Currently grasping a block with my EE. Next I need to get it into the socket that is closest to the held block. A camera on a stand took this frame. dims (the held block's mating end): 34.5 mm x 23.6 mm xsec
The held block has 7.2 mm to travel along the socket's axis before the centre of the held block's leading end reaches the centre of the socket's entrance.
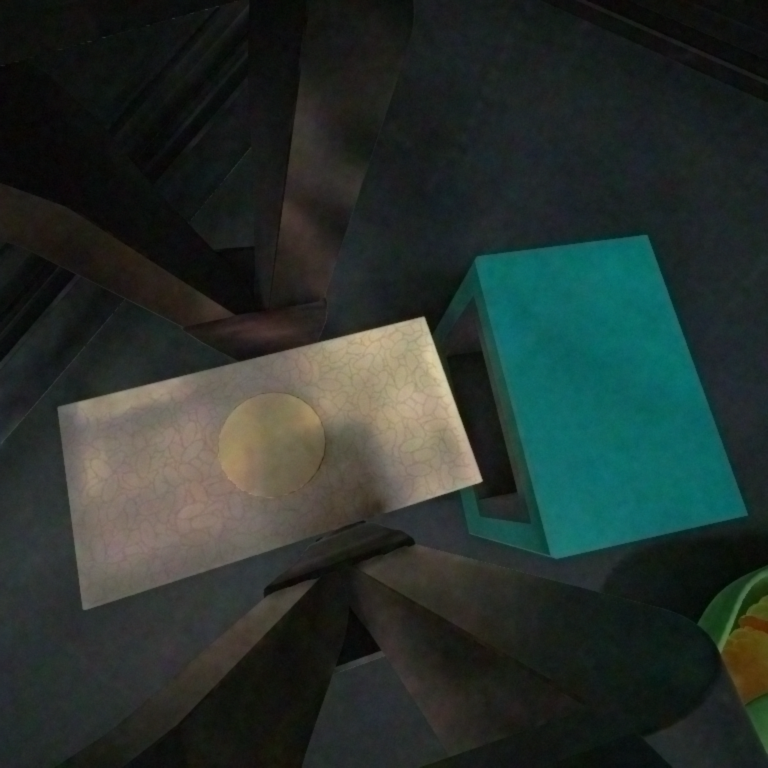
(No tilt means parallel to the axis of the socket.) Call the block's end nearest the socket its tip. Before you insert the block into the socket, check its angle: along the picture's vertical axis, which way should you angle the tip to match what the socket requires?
Down
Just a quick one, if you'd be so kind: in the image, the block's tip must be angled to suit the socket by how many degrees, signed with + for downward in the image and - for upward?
+6°
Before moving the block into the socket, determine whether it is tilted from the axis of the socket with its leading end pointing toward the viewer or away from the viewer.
Away
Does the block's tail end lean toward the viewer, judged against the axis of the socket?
Yes
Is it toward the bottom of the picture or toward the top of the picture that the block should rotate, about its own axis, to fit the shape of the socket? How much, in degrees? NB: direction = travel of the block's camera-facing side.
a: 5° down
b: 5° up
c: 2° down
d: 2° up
c
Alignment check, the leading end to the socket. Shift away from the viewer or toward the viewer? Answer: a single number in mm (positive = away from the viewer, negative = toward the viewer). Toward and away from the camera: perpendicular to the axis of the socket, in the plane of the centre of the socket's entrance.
-2.4
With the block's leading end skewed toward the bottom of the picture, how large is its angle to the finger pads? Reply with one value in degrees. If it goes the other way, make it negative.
0
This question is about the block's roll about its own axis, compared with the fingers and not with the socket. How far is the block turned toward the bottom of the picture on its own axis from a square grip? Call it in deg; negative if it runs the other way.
-1
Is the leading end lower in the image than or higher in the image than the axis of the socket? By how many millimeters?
3.2 mm higher
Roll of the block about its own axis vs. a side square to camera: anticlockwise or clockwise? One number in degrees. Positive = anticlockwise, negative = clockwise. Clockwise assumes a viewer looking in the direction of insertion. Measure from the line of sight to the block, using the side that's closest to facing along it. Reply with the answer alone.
9
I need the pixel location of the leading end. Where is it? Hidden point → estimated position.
(439, 408)
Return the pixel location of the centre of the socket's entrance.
(477, 416)
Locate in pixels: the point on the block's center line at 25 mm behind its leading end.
(328, 440)
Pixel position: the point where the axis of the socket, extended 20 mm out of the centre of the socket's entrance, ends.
(386, 432)
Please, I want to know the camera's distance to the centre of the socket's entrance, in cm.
9.9 cm
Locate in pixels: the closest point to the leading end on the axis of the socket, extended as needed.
(445, 422)
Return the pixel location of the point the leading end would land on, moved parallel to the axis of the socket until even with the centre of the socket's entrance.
(470, 403)
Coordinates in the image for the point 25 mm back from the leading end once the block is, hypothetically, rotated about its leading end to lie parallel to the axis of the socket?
(326, 427)
